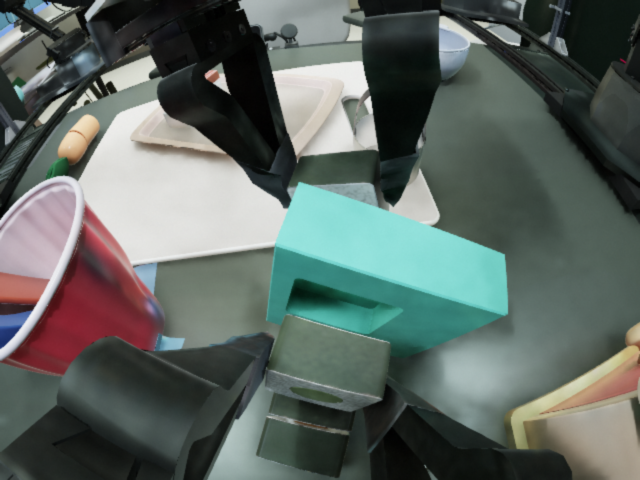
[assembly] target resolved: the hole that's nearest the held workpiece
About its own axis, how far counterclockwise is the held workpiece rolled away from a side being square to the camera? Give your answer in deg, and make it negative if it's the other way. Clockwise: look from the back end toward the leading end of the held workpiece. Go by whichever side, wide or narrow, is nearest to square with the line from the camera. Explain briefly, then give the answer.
Across its leading end, its midline runs from (282, 328) to (374, 354)
Square to the camera, that would run from (282, 331) to (376, 352)
So it's rolled about 7° clockwise
Answer: -7
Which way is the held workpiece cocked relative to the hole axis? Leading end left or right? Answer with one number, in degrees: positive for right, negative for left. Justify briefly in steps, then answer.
Leading end at (329, 342)
20 mm back along its center line: (316, 392)
If it were straight, that would be at (316, 393)
The difference has a component of 0.4 px right
At about 2.82 px/mm, that's 0.4 / 2.82 = 0.1 mm
Its back end leans asin(0.1 / 20) = 0° that way
Answer: 0
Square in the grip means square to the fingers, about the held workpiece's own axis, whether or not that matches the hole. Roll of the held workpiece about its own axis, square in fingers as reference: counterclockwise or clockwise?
Counterclockwise
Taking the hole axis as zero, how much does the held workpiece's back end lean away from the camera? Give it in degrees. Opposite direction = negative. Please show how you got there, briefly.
If it were straight, the held workpiece would be seen about 76° from end-on
It's seen about 69° from end-on
Its back end leans 76 - 69 = 7° toward the camera, so its leading end points away from the camera
Answer: -7
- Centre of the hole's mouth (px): (337, 311)
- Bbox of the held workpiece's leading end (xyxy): [279, 308, 393, 366]
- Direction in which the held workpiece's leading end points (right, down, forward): [0.23, -0.74, 0.63]
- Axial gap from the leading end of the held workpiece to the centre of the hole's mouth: 13.3 mm
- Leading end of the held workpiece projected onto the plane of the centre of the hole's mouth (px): (336, 311)
